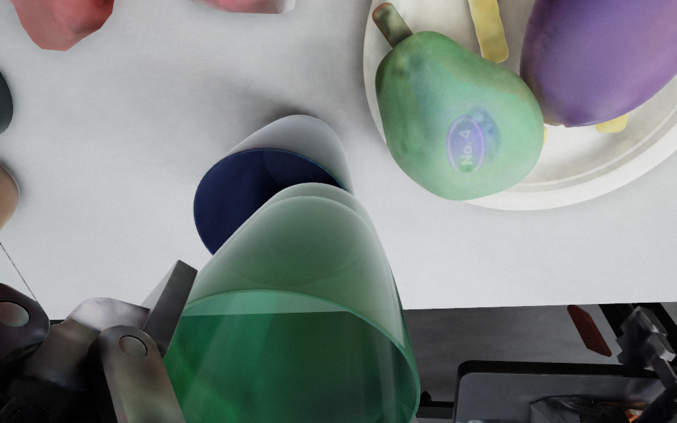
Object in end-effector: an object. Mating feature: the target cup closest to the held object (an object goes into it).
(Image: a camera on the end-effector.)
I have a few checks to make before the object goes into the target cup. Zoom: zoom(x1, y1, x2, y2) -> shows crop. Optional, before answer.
zoom(130, 13, 540, 423)
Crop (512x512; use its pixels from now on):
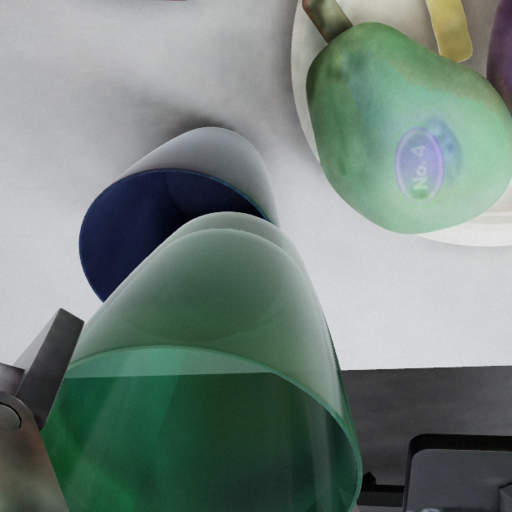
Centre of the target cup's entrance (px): (181, 262)
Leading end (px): (232, 274)
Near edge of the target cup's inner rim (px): (205, 176)
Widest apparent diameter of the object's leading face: 146 px
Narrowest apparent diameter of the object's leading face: 119 px
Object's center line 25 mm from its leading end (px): (223, 319)
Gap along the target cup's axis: 14.1 mm
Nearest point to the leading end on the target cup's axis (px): (172, 284)
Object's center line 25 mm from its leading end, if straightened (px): (221, 319)
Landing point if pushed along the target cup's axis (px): (237, 252)
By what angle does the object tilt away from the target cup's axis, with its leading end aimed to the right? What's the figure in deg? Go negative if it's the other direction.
-1.4
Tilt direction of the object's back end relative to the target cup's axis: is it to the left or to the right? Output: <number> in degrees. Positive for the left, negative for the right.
-1.4
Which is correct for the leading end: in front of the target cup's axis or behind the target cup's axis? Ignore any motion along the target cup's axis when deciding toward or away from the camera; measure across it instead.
In front
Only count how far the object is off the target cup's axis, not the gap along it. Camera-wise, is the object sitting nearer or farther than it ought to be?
nearer
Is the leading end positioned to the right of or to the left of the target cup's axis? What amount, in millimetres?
18.9 mm right
